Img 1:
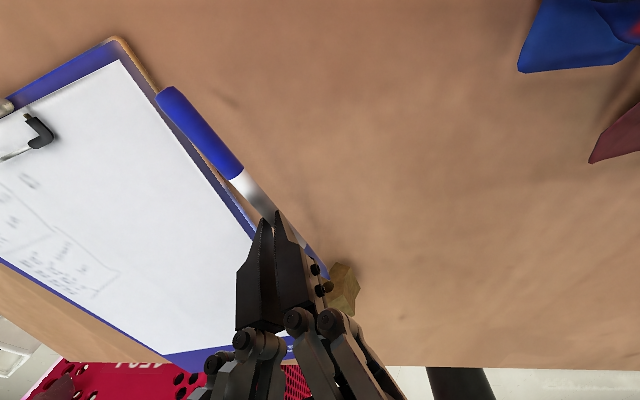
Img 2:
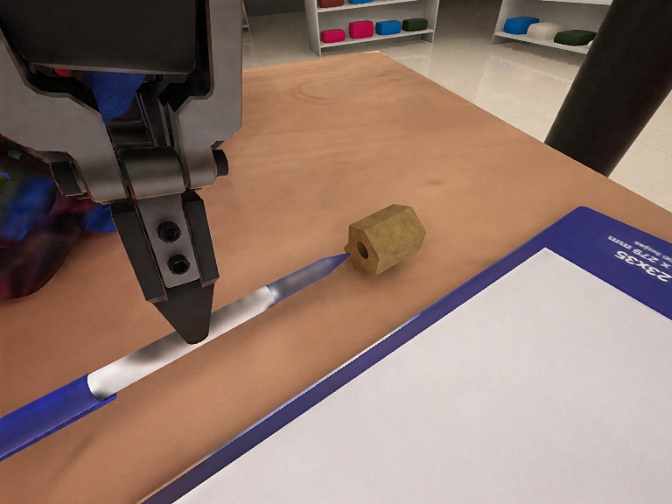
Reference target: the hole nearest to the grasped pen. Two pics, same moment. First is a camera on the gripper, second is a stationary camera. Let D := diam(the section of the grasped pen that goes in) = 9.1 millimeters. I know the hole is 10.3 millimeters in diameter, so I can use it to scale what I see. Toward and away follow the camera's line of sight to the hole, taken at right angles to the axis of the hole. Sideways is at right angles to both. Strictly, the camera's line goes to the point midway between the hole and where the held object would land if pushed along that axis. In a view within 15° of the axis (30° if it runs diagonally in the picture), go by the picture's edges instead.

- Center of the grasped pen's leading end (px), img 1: (329, 279)
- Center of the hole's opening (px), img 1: (327, 287)
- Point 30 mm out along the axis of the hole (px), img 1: (313, 263)
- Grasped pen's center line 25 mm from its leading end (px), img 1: (315, 263)
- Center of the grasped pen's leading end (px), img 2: (349, 253)
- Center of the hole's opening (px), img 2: (362, 250)
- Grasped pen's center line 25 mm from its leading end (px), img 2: (310, 274)
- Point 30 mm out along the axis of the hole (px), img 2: (313, 276)
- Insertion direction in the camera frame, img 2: [0.84, -0.43, 0.33]
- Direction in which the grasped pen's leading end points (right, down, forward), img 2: [0.79, -0.40, 0.46]
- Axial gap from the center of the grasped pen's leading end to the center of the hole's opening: 6 mm
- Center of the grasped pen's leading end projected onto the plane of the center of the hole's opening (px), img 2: (358, 249)
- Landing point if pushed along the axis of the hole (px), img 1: (332, 283)
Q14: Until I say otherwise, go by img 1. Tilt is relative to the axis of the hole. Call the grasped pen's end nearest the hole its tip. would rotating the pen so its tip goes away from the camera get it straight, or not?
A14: no
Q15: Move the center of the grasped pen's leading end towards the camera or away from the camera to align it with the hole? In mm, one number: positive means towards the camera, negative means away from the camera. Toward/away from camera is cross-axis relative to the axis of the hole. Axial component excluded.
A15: 0
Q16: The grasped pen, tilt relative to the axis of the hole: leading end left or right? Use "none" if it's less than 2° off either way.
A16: Right
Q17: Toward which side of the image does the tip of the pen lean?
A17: Right
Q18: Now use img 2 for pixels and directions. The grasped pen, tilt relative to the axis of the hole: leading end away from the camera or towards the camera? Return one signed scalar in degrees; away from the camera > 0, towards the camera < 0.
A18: +7.9
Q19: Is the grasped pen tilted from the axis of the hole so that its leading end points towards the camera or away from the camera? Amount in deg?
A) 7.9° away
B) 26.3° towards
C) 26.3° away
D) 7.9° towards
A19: A
